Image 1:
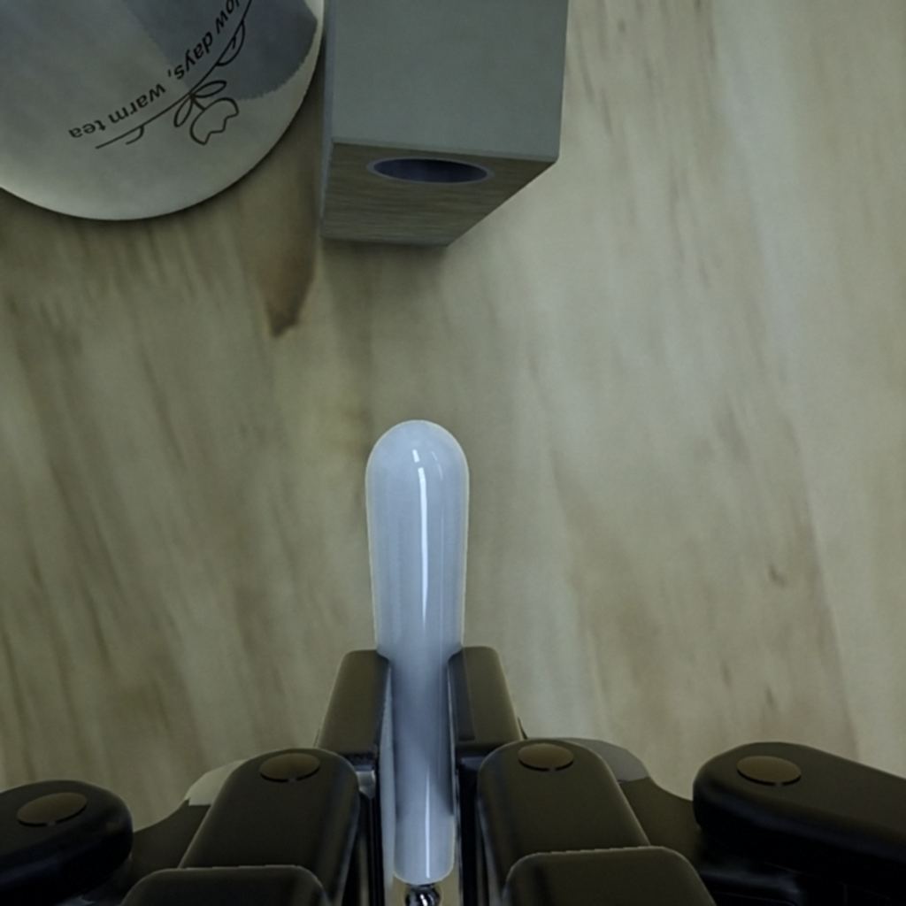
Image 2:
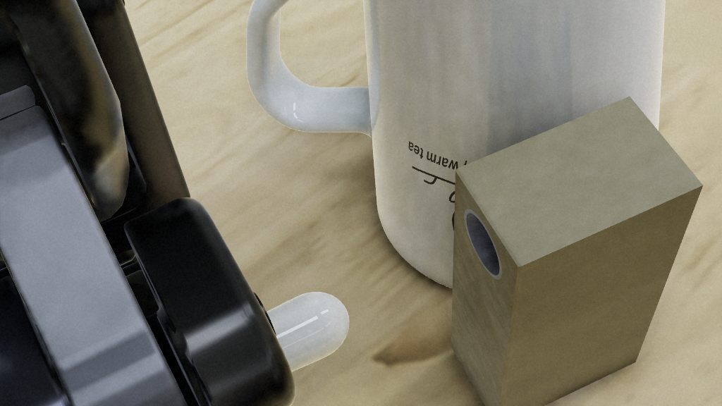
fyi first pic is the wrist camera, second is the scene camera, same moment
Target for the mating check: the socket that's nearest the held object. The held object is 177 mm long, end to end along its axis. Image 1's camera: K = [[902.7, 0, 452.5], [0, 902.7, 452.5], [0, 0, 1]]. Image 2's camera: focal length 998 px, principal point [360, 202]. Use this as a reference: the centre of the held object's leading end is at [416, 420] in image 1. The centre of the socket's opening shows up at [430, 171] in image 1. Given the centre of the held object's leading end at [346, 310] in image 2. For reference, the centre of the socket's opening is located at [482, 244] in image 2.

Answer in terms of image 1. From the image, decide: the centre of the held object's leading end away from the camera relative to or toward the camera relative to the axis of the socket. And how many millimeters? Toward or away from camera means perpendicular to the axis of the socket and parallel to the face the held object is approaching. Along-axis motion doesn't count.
Away, 2 mm
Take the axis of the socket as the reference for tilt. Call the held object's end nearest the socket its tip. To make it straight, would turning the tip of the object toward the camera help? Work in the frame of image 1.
Yes
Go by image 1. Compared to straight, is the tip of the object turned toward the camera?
No
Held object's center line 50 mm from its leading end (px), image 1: [421, 793]
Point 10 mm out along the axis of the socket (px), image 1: [426, 252]
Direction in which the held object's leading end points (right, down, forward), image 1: [-0.01, -1.00, -0.05]
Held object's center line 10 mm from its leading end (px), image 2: [301, 330]
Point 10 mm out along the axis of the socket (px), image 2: [439, 263]
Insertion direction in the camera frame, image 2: [0.91, -0.38, 0.19]
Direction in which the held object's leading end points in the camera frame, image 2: [0.89, -0.39, 0.26]
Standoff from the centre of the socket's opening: 31 mm
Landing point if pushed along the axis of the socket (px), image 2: [482, 250]
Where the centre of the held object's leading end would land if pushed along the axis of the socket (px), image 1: [428, 175]
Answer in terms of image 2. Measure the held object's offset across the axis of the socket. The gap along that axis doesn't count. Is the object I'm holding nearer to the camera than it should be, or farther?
It's farther than it should be.
